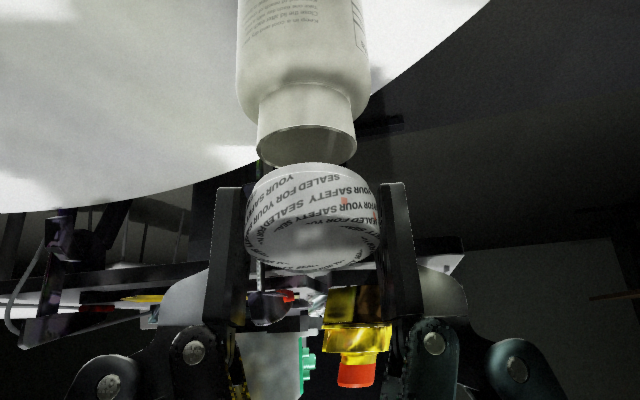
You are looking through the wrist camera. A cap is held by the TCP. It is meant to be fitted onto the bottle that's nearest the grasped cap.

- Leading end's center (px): [311, 197]
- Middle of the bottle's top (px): [306, 152]
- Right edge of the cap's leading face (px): [369, 195]
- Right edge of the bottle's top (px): [357, 150]
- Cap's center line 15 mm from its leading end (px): [312, 240]
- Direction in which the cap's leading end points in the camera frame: [-0.04, -0.86, 0.52]
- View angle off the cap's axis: 58°
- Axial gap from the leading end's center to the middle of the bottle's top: 15.0 mm
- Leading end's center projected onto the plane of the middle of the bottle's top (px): [309, 154]
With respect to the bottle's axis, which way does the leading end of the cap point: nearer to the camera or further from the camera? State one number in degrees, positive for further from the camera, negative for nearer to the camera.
11
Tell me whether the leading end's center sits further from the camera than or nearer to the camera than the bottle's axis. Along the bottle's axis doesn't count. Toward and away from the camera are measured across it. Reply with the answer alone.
Further
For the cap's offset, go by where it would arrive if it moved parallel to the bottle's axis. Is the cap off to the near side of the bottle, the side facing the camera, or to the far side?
far
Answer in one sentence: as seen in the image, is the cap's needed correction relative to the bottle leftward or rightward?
Its needed correction is leftward.
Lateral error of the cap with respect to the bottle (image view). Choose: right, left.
Right
